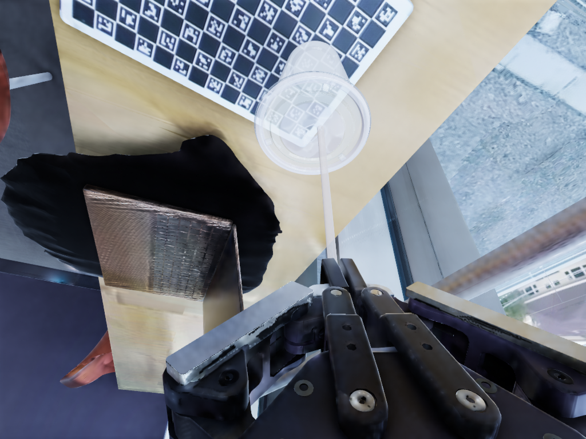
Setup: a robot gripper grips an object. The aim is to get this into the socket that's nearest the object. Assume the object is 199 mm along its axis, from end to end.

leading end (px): (320, 128)
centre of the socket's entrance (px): (310, 133)
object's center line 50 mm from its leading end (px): (324, 171)
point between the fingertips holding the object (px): (335, 274)
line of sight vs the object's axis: 39°
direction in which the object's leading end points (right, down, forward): [-0.01, -0.83, 0.56]
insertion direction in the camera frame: [0.03, -0.77, 0.64]
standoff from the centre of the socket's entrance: 4 mm
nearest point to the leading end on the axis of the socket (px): (310, 135)
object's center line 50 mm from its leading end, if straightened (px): (322, 166)
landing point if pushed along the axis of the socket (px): (320, 125)
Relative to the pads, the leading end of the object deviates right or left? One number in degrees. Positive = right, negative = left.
0
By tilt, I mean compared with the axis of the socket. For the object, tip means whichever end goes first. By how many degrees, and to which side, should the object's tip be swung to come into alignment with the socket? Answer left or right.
2 degrees, right
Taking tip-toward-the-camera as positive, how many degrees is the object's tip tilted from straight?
6 degrees
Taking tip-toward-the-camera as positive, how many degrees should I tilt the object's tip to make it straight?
-6 degrees
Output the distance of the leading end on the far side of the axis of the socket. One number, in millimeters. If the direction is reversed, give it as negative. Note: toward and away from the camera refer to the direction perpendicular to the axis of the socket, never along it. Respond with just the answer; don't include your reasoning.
-7
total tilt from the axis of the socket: 6°
